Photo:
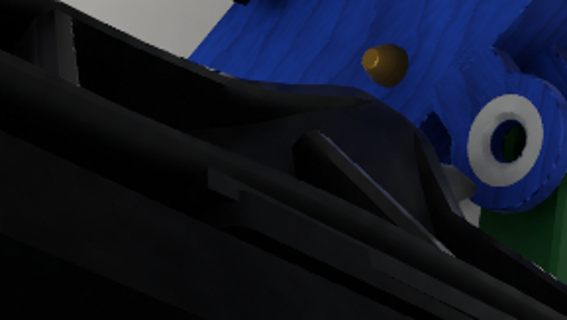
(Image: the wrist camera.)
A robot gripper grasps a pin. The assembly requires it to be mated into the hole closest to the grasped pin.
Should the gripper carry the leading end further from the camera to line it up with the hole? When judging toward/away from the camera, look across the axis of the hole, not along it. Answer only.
no
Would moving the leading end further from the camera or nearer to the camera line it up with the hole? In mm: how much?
nearer, 1.5 mm
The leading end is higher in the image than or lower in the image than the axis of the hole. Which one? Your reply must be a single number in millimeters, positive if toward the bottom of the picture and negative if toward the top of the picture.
9.5
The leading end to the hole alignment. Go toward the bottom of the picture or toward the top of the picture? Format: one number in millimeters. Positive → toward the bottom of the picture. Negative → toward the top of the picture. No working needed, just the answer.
-9.5
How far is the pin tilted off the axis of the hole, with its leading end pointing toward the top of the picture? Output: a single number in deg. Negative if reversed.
4.6
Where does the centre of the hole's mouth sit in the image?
(504, 140)
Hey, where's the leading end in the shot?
(471, 189)
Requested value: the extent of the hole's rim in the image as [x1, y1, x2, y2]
[484, 115, 524, 165]
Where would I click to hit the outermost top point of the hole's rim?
(512, 115)
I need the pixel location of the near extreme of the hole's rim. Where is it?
(523, 145)
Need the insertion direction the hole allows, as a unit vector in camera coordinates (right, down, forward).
[0.54, 0.28, 0.79]
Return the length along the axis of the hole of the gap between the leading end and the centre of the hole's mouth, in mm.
2.8 mm
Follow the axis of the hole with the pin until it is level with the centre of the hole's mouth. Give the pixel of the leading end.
(481, 192)
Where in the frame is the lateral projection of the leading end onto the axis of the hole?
(494, 136)
